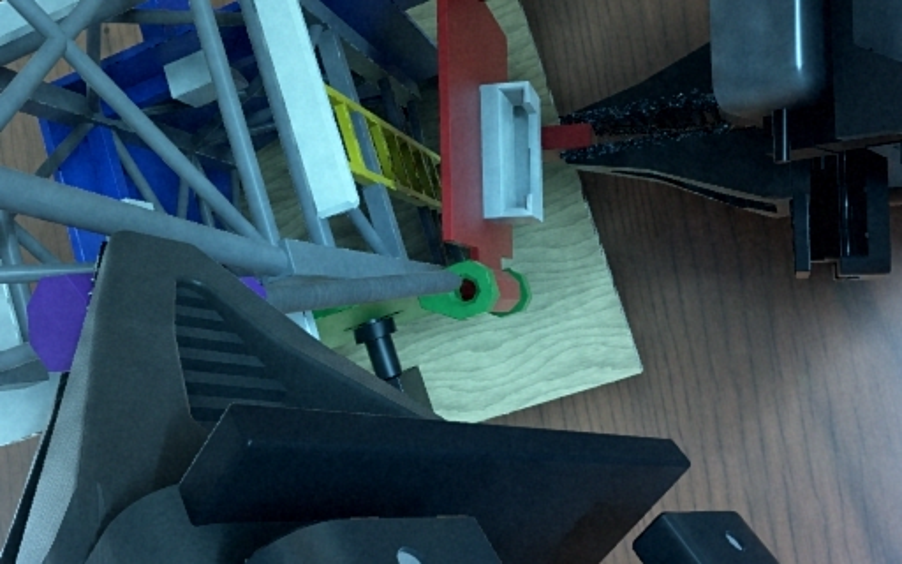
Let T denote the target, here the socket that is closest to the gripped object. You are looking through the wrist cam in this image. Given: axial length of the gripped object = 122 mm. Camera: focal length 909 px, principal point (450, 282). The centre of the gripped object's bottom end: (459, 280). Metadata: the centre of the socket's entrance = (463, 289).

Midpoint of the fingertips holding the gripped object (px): (120, 304)
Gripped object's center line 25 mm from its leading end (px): (407, 285)
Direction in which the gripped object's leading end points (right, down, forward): [0.52, -0.06, 0.85]
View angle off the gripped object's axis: 31°
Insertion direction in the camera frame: [0.24, 0.03, 0.97]
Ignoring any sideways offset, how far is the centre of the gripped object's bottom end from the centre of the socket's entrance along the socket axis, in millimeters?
Can't tell exactly from nearly end-on: probably 0 to 27 mm. A look from the side would settle it.
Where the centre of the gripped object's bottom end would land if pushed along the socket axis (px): (474, 282)
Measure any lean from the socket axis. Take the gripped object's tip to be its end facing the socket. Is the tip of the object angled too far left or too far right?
Too far right
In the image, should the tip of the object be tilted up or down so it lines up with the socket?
down
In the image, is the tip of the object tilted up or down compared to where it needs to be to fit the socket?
up
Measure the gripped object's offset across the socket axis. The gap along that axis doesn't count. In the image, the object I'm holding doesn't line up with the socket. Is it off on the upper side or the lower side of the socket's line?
upper
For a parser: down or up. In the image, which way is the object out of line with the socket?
up
